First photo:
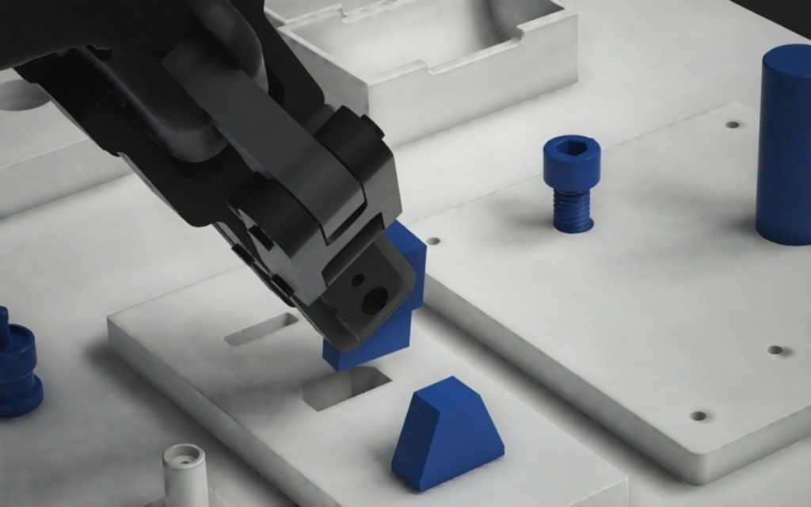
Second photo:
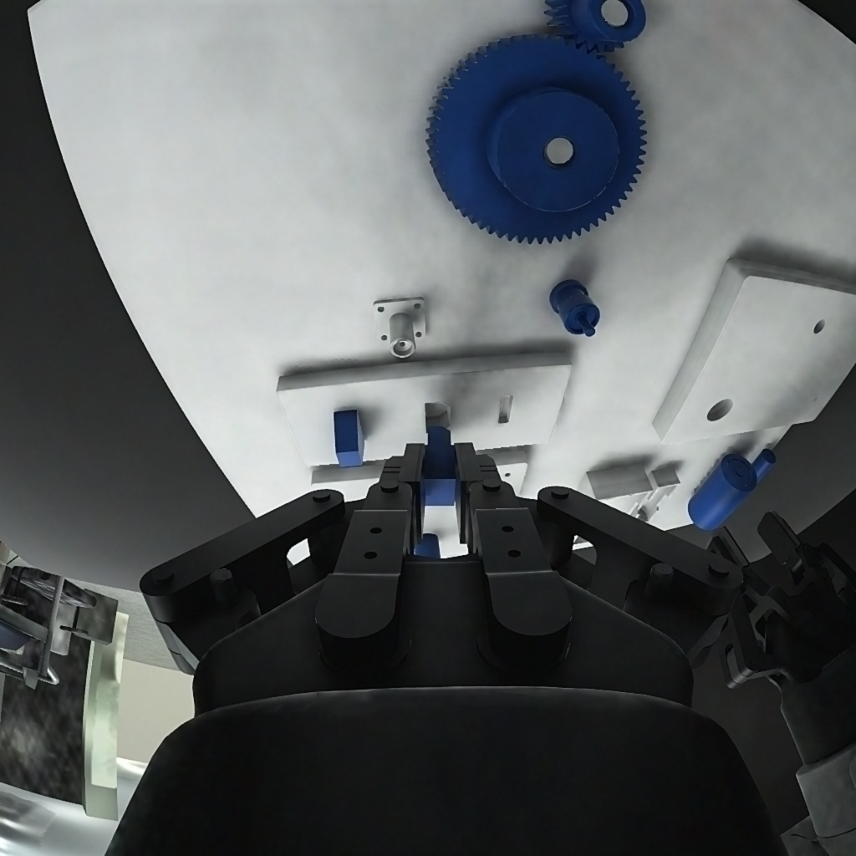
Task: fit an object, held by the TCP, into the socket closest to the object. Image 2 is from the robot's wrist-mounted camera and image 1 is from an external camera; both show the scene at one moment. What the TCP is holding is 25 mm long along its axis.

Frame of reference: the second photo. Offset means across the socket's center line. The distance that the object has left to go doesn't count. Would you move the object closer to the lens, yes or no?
Yes
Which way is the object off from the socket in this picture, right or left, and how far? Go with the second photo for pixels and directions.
Left, 1 mm
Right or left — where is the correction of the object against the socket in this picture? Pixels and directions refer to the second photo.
Right
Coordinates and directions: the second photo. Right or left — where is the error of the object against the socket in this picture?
Left
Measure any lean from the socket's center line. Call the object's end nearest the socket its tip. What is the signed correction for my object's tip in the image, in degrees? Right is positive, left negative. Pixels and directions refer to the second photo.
-6°
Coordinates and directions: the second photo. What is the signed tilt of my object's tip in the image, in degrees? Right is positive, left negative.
6°
